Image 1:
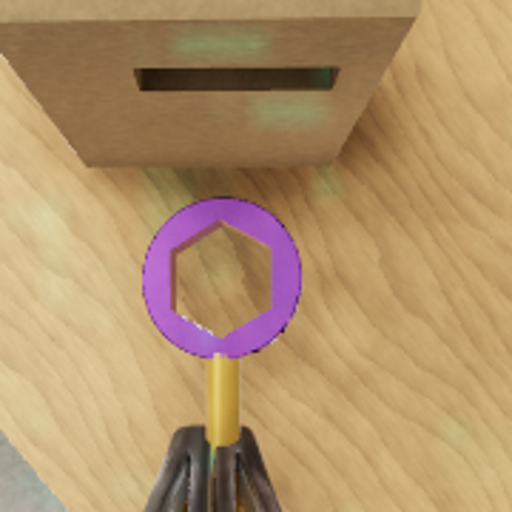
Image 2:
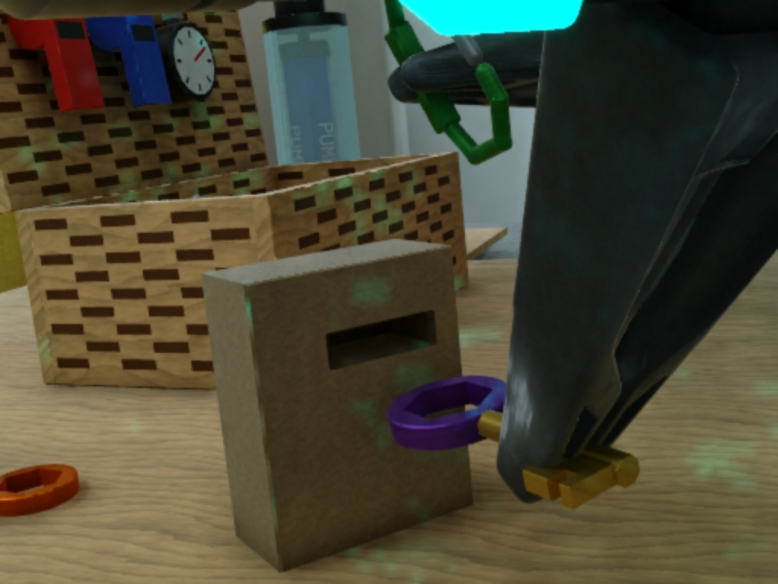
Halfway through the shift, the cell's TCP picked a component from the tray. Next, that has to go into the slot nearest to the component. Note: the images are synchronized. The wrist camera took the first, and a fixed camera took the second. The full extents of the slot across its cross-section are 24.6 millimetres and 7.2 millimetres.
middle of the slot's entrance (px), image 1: (235, 79)
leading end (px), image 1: (222, 200)
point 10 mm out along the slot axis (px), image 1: (235, 163)
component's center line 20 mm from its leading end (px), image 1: (222, 346)
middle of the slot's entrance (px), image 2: (383, 339)
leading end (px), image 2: (416, 399)
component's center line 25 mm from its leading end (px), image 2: (500, 428)
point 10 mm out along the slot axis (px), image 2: (411, 347)
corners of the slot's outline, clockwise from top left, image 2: (325, 333), (434, 309), (437, 344), (329, 370)
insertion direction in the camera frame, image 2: [-0.52, -0.11, 0.85]
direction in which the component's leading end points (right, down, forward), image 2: [-0.53, -0.09, 0.85]
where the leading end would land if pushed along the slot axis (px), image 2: (381, 386)
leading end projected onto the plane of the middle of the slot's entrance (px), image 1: (223, 106)
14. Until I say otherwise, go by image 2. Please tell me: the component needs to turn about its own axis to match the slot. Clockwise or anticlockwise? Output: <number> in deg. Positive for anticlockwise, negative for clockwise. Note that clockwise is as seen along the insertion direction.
-8
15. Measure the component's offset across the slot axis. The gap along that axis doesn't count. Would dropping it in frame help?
No
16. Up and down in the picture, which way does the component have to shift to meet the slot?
Up
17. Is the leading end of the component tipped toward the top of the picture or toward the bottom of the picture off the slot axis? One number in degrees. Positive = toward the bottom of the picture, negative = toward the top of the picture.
1
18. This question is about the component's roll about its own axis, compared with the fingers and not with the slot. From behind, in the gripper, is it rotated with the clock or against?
against
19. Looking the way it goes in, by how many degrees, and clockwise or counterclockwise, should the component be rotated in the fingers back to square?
It should be rotated 7° clockwise back to square.
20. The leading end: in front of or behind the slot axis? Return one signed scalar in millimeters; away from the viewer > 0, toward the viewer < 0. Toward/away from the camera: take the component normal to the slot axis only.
2.9
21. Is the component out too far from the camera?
Yes
